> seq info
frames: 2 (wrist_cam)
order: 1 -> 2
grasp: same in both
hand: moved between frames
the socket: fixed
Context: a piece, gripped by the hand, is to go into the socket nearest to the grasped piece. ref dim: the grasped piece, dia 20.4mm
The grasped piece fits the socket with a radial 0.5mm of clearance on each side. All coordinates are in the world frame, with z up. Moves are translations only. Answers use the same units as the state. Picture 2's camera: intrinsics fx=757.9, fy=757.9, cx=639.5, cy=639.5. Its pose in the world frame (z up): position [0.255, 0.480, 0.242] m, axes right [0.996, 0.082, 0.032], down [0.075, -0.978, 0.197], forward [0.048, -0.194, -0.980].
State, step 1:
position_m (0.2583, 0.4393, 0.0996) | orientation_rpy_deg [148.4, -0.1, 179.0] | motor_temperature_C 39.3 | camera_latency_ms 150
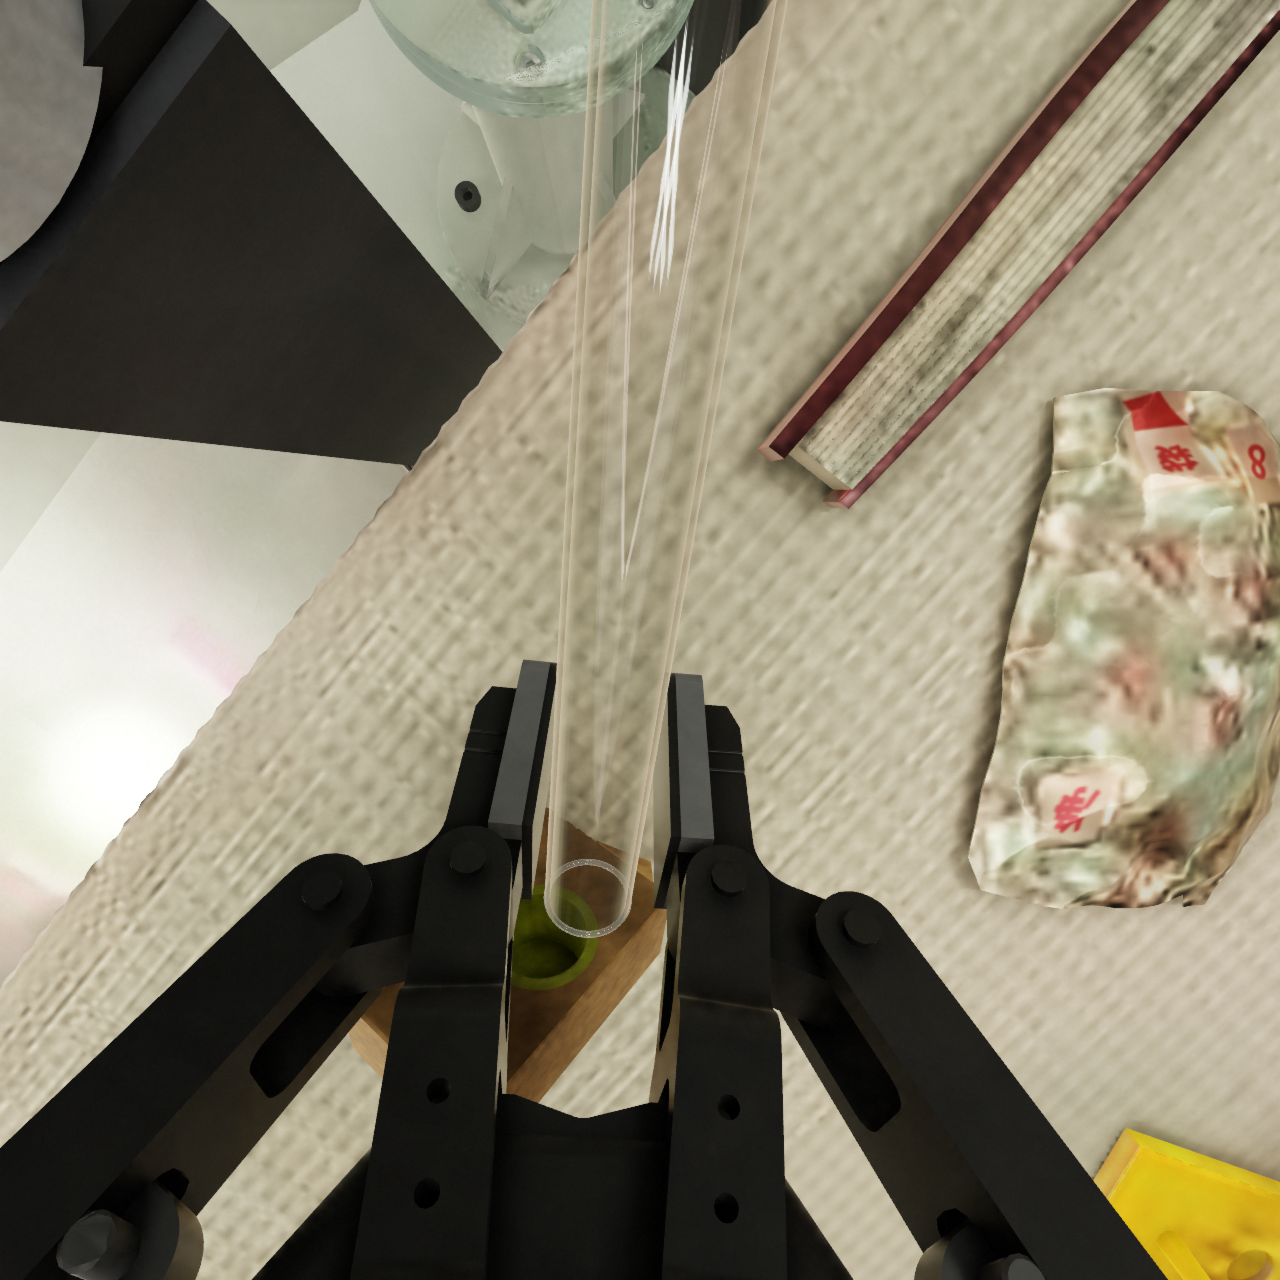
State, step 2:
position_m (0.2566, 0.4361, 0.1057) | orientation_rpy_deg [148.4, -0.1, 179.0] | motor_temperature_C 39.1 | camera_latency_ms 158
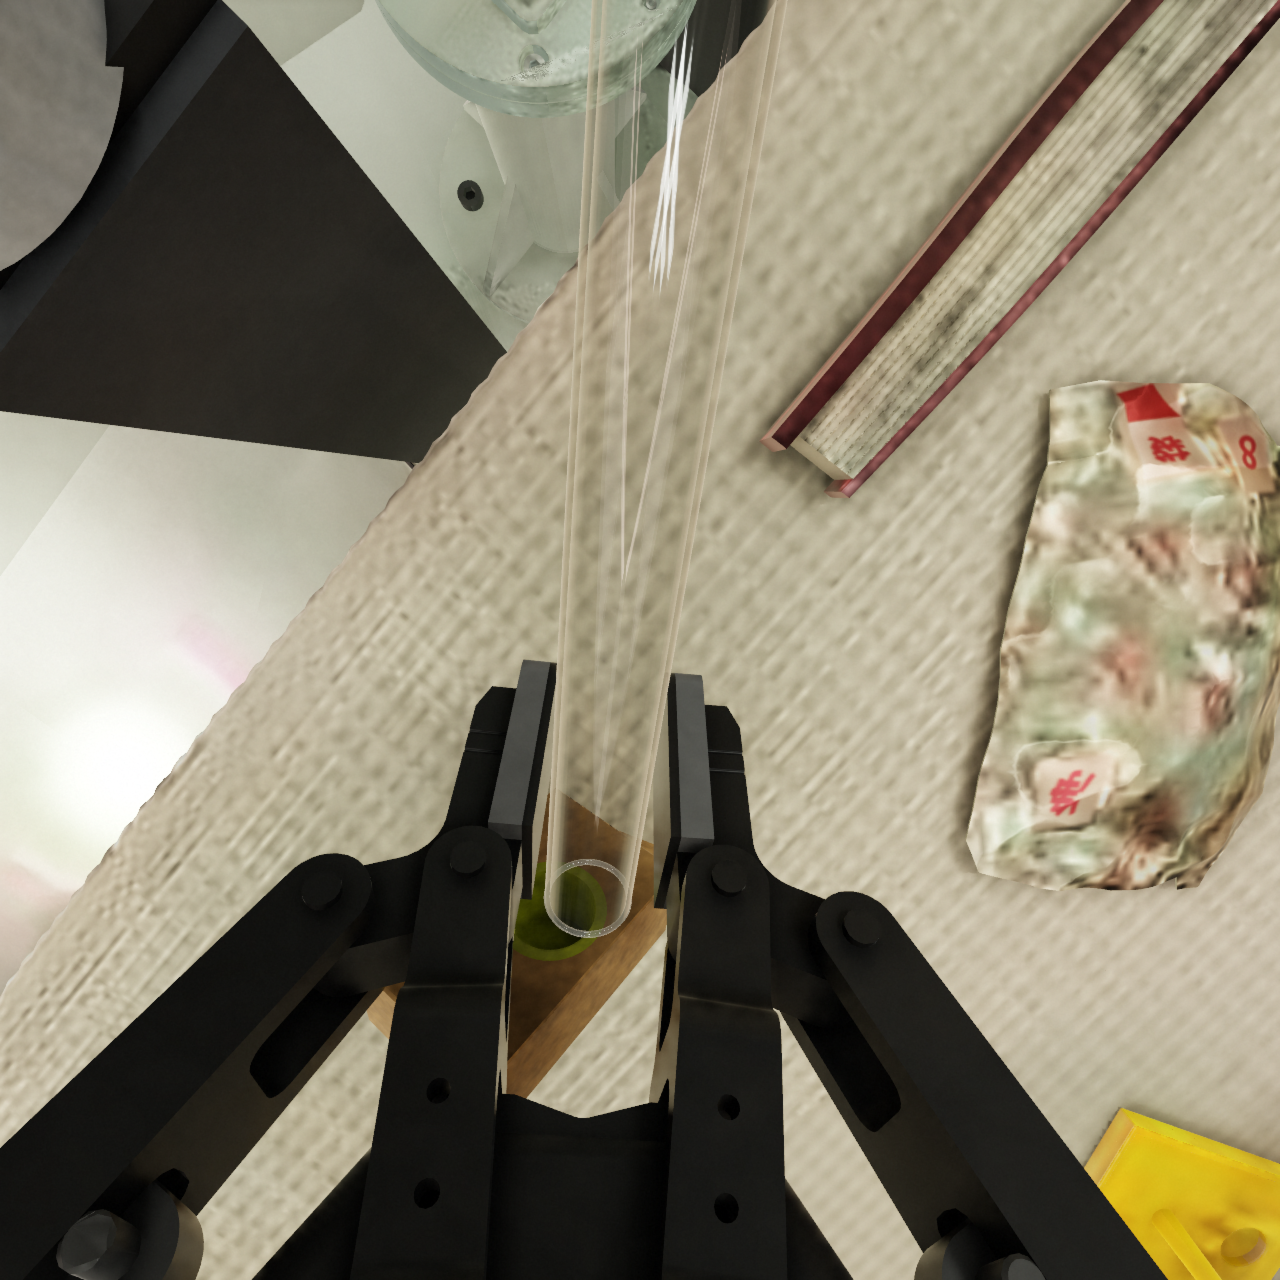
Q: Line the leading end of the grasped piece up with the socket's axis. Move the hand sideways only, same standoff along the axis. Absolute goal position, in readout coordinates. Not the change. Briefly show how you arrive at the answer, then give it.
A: Now at (0.2566, 0.4361, 0.1057)
Move by (-0.0085, 0.0009, -0.0018)
x: 0.2566 - 0.0085 = 0.2481
y: 0.4361 + 0.0009 = 0.4370
z: 0.1057 - 0.0018 = 0.1039
Answer: (0.2481, 0.4370, 0.1039)
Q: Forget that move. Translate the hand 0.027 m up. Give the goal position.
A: (0.2566, 0.4361, 0.1327)
